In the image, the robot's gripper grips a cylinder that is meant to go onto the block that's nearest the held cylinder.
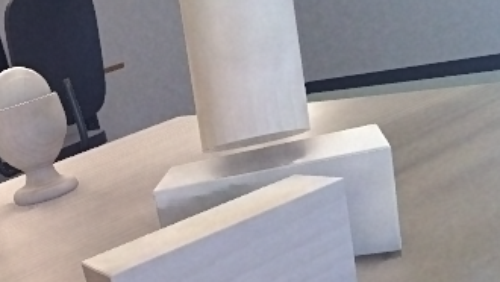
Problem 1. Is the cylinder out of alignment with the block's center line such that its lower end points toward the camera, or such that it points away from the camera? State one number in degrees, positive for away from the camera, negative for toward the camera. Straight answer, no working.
-15

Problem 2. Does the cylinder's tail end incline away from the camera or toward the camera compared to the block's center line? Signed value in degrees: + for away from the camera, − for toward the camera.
+15

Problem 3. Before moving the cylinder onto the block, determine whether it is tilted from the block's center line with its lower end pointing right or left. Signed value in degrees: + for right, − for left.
-1

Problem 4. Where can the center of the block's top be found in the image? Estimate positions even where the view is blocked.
x=263, y=157

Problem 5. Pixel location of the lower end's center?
x=254, y=141

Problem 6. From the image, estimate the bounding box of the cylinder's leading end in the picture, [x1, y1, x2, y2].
[202, 128, 310, 152]

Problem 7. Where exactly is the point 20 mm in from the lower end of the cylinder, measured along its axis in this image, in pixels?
x=244, y=72

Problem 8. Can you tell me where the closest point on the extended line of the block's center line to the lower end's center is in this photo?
x=260, y=140

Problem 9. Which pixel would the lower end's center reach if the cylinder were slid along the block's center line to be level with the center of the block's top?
x=257, y=158
